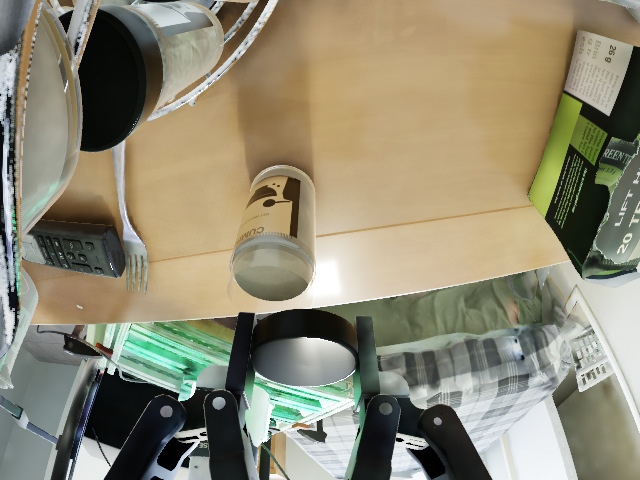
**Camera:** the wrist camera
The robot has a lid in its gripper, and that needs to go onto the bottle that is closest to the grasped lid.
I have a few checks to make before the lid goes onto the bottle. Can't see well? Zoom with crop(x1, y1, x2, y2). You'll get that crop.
crop(200, 150, 440, 390)
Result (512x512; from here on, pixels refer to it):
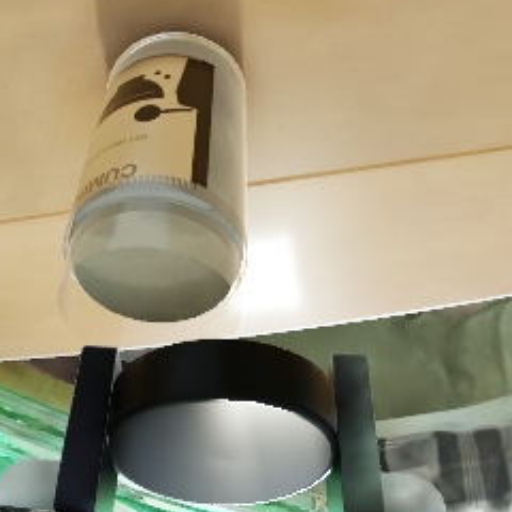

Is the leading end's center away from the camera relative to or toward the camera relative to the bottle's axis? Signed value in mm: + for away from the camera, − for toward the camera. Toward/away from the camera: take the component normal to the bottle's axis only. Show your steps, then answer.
Leading end at (223, 406), bottle at (153, 271)
Gap along the axis ≈ 32.0 mm
Pushed straight on, it lands at (225, 288)
Its miss has a component of 11.8 px away from the camera
Scale that way ≈ 2.95 px/mm
Offset = 11.8 / 2.95 = 4.0 mm
So: 4.0

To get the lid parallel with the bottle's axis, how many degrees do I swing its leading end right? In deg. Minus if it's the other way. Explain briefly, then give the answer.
Leading end at (223, 406)
10 mm back along its center line: (222, 449)
If it were straight, that would be at (222, 449)
The difference has a component of 0.1 px left
At about 5.21 px/mm, that's 0.1 / 5.21 = 0.0 mm
Its tail end leans asin(0.0 / 10) = 0° that way
So: 0

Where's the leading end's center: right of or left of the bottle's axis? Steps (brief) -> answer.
Leading end at (223, 406), bottle at (153, 271)
Gap along the axis ≈ 32.0 mm
Pushed straight on, it lands at (225, 288)
Its miss has a component of 73.2 px right
Scale that way ≈ 4.38 px/mm
Offset = 73.2 / 4.38 = 16.7 mm
So: Right

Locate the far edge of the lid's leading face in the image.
(215, 458)

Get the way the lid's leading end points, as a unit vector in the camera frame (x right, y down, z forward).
[-0.02, -0.64, 0.77]
